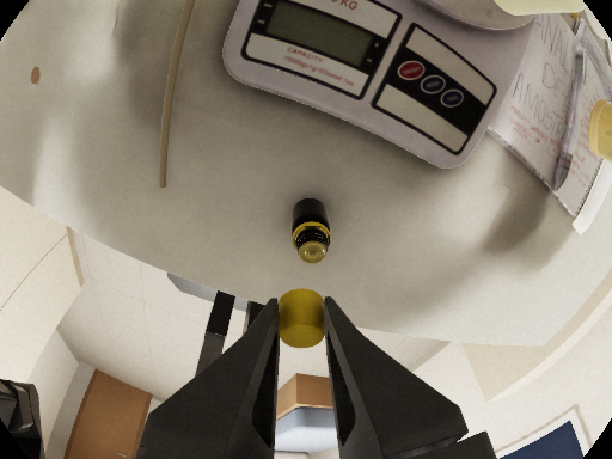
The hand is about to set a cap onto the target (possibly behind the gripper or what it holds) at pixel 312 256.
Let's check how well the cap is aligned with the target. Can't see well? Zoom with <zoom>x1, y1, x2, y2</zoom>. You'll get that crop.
<zoom>220, 220, 360, 360</zoom>
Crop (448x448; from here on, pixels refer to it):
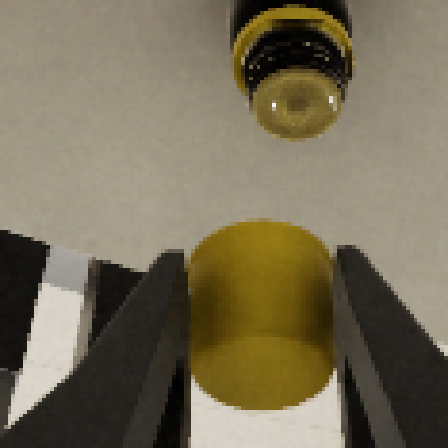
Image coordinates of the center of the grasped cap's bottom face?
[261, 272]
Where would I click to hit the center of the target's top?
[298, 117]
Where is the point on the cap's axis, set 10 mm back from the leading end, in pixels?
[262, 323]
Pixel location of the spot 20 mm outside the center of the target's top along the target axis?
[304, 199]
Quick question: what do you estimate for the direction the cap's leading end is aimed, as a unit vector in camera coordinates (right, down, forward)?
[-0.03, -0.49, 0.87]
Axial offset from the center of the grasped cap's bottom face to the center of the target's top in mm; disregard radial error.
28.9 mm
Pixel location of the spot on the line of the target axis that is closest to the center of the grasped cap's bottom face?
[308, 242]
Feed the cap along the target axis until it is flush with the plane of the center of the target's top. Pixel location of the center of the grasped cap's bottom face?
[258, 146]
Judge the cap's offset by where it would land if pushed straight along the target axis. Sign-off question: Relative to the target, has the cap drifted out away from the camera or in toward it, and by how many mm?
Out away from the camera, 6.1 mm
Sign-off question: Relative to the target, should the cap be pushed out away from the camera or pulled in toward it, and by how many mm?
In toward the camera, 6.1 mm
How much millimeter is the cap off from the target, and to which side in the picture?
7.0 mm to the left
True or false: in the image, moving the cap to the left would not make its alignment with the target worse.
False
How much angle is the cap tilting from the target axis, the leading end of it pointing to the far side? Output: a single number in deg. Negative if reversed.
+3
